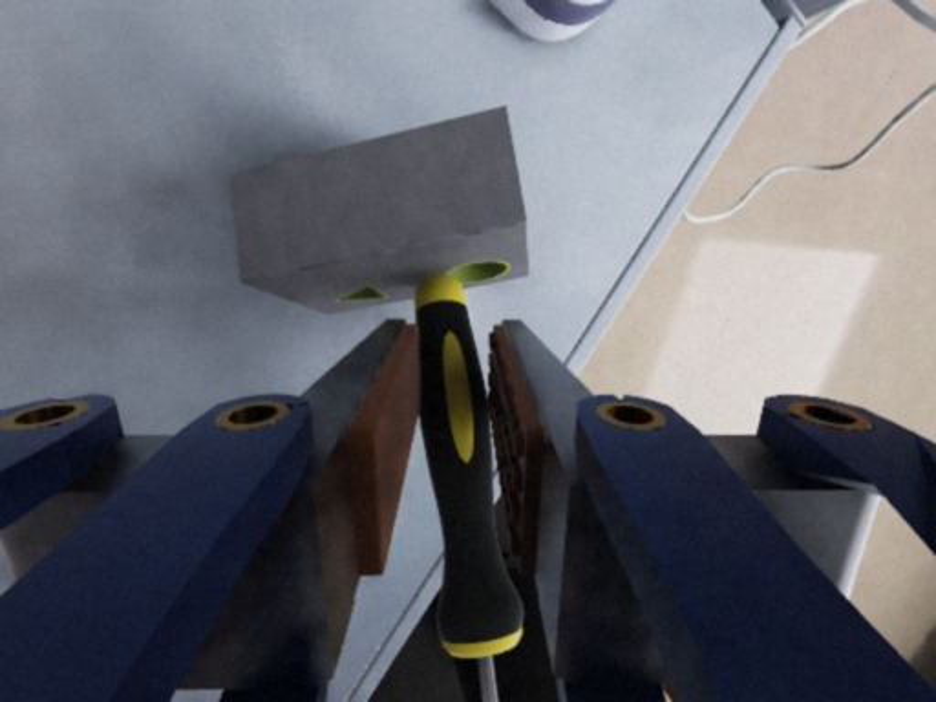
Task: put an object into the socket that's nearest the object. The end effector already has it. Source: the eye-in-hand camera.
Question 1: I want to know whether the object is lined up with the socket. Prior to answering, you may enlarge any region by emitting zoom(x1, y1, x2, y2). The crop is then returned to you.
zoom(280, 150, 570, 440)
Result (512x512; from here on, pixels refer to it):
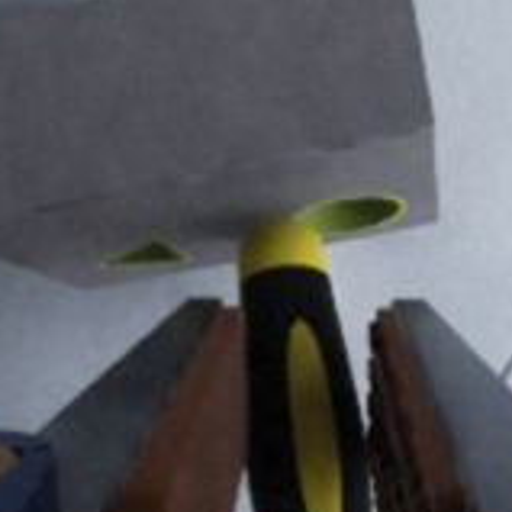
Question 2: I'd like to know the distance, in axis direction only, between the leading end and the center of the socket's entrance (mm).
2
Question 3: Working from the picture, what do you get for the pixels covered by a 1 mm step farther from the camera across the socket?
1.9
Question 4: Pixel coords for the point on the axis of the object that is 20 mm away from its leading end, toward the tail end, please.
[293, 353]
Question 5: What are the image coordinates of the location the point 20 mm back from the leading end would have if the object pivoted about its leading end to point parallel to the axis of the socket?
[297, 360]
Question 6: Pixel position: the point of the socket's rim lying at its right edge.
[400, 208]
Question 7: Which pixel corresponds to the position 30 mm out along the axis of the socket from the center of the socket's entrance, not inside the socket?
[376, 405]
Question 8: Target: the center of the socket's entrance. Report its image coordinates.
[345, 217]
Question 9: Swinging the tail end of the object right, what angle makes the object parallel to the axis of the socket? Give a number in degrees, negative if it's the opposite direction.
0.7
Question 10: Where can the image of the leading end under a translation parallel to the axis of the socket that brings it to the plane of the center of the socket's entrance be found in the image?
[276, 220]
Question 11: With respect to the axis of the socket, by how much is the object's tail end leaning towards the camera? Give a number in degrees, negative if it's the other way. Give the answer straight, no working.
13.6
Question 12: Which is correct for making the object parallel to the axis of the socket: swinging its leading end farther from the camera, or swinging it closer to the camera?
Closer
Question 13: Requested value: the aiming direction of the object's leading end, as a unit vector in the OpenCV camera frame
[-0.13, -0.93, 0.35]
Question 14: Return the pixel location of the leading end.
[278, 231]
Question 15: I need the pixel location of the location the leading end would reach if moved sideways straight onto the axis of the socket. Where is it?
[347, 227]
